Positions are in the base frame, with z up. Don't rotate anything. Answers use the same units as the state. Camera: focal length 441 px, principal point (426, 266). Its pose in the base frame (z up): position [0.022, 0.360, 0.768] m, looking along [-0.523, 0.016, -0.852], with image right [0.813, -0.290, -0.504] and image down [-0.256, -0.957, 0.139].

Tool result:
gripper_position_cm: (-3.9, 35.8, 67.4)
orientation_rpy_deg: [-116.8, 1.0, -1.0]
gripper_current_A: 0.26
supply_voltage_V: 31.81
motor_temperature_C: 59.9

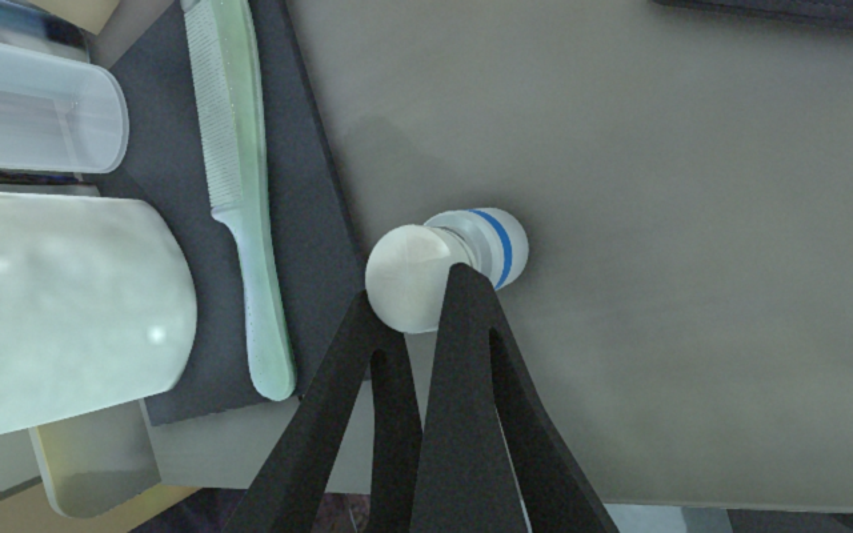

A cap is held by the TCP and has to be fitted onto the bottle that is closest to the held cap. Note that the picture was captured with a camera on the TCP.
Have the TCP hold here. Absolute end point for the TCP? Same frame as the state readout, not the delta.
(-3.9, 35.8, 67.4)
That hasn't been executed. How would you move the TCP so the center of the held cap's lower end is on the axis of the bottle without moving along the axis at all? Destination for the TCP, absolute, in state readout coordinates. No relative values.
(-4.0, 36.2, 67.4)
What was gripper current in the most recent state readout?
0.26 A
